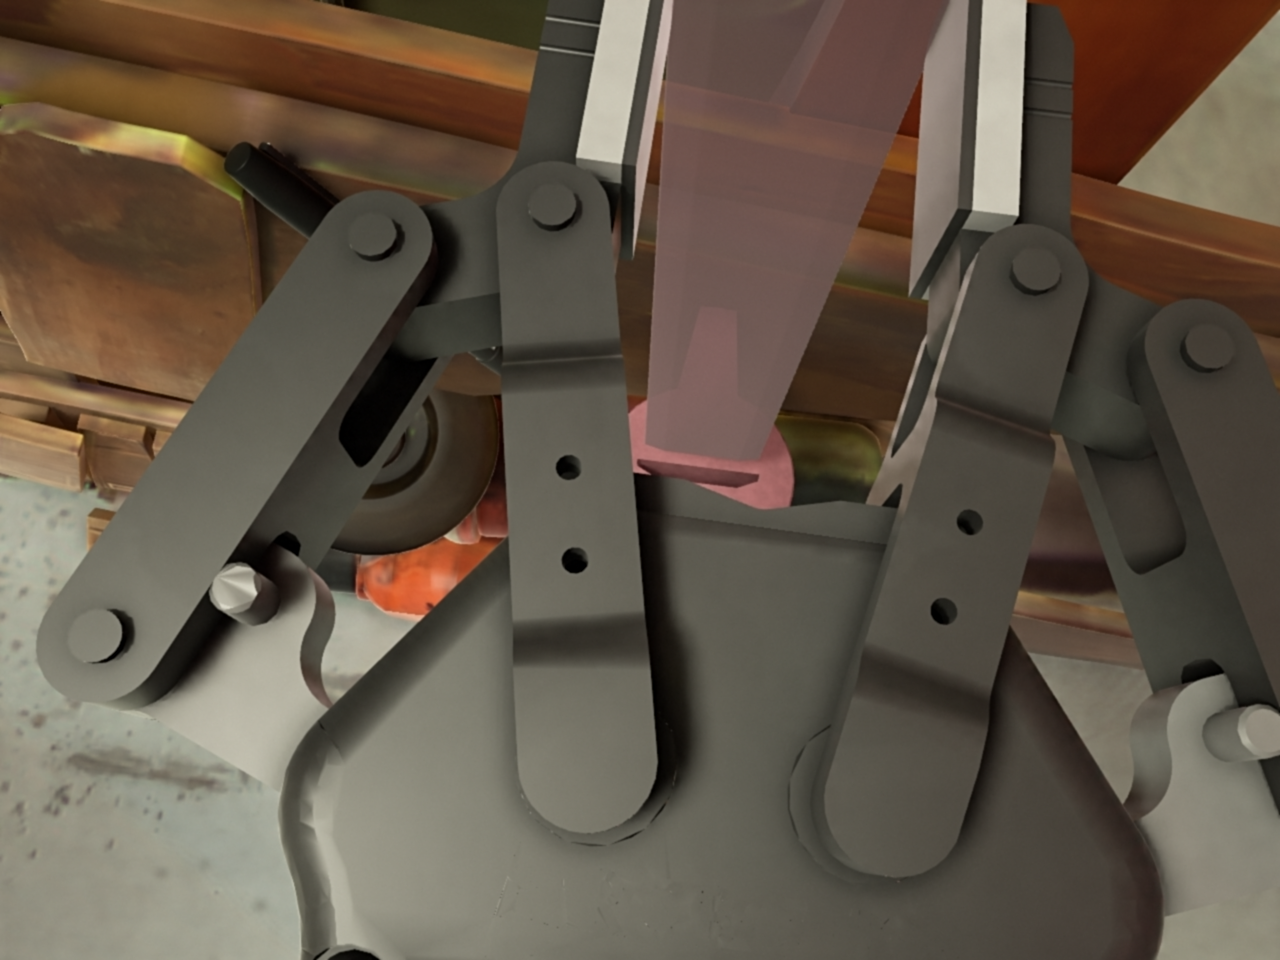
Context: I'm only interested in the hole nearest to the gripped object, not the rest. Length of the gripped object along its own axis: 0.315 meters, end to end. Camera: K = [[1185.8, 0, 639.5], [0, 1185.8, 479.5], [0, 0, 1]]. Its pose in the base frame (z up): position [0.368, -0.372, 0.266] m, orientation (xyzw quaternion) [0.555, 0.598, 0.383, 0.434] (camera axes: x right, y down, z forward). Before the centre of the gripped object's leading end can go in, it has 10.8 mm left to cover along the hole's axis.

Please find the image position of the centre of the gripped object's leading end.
[701, 452]
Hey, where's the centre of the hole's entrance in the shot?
[697, 474]
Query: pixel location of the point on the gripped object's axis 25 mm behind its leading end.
[707, 429]
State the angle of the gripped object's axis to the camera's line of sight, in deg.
16
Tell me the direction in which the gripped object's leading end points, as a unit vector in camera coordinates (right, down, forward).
[-0.01, 0.24, 0.97]
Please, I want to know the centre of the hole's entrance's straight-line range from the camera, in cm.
36.9 cm
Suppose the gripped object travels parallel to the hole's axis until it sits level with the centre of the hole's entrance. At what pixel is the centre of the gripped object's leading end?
[699, 464]
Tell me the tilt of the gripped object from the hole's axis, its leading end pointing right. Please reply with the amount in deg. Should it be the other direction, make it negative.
-1
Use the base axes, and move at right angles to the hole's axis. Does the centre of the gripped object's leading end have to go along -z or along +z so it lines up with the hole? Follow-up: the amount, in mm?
3.4 mm +z
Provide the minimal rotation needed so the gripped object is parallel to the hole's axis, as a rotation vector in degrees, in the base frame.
[0, -5, 1]
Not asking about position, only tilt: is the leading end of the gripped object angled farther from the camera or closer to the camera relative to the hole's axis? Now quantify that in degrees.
5 deg farther
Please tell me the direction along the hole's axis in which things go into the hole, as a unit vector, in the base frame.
[1.00, 0.00, 0.00]
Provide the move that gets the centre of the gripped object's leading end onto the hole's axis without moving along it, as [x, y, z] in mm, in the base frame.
[0.0, -0.5, 3.4]
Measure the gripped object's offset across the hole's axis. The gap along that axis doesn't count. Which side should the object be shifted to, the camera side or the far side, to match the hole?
The camera side, 3.4 mm.
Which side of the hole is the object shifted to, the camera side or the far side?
The far side, 3.4 mm.
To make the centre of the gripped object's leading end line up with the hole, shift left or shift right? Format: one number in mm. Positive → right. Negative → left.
-0.2
